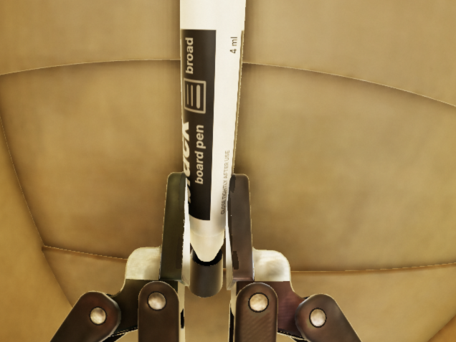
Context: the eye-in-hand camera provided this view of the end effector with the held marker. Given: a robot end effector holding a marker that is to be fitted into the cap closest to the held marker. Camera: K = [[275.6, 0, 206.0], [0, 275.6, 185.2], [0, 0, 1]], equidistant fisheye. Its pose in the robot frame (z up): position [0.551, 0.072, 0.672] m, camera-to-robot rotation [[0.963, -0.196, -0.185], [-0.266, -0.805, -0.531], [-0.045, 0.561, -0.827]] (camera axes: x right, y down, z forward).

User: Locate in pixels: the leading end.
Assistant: (206, 254)
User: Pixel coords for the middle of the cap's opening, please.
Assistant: (206, 254)
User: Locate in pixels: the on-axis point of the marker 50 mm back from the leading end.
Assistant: (208, 156)
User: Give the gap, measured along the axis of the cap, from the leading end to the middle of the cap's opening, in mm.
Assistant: 1.7 mm
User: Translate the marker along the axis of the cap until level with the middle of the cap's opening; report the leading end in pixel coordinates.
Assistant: (206, 257)
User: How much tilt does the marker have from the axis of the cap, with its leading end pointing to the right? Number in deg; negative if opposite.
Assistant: +1
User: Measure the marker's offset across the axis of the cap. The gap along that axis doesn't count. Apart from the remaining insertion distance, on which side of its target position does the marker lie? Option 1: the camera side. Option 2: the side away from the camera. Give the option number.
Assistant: 1
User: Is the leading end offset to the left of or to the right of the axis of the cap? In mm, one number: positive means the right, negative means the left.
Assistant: -0.1
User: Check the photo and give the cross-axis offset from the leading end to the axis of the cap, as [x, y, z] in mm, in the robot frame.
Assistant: [0.1, 0.0, -1.9]
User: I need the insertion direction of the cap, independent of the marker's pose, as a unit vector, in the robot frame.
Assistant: [-0.31, -0.95, 0.00]
